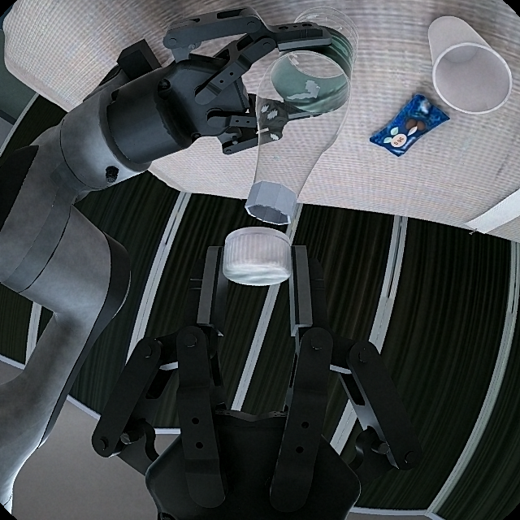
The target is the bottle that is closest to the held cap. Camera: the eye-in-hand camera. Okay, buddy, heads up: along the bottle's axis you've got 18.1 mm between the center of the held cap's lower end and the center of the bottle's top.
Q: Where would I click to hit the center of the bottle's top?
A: (268, 215)
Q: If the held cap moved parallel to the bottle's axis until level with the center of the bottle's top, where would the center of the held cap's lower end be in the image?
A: (268, 209)
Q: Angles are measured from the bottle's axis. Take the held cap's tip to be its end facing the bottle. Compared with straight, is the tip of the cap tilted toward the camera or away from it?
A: The tip is tilted 15° away from the camera.
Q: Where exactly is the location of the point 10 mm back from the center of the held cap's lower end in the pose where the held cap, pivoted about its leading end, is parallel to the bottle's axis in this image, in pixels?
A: (251, 262)
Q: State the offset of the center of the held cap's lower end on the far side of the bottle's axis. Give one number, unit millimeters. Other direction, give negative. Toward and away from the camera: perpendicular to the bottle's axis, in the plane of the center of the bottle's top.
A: -7.8
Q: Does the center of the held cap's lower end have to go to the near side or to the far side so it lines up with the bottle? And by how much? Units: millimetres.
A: 7.8 mm to the far side
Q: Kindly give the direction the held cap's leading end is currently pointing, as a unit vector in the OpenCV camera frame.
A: [0.02, -0.92, 0.39]
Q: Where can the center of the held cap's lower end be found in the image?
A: (257, 243)
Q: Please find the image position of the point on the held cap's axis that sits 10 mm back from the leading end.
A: (257, 262)
